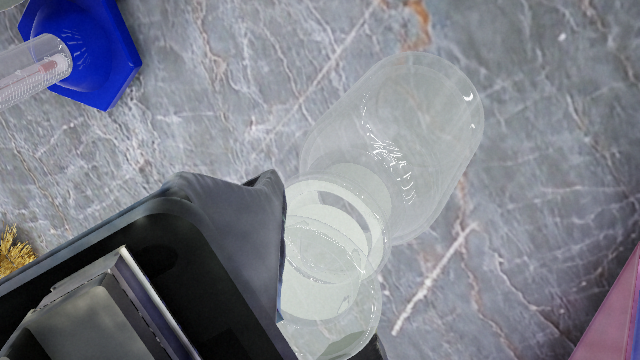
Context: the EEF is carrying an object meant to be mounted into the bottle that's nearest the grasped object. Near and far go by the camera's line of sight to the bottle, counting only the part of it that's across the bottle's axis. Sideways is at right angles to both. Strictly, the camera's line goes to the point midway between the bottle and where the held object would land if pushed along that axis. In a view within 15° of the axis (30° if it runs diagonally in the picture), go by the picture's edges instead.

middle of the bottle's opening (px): (326, 233)
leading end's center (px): (323, 245)
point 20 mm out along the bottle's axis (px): (292, 276)
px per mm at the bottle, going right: 3.8
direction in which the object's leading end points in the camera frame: [0.27, -0.41, 0.87]
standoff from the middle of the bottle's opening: 11 mm
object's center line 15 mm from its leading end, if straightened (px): (296, 280)
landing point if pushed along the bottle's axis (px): (341, 221)
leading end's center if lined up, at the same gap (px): (308, 256)
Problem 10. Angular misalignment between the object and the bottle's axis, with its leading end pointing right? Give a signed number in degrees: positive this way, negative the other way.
-5
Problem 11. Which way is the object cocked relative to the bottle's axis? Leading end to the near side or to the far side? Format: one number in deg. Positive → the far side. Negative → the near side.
9
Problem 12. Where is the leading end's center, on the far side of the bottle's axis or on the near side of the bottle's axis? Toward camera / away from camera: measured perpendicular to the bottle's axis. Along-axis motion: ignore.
near side
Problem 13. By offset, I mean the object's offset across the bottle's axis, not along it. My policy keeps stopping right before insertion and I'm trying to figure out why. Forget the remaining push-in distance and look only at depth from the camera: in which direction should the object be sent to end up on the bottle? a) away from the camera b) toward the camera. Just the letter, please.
a
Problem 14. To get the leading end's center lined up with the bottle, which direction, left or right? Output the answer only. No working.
left
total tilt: 10°
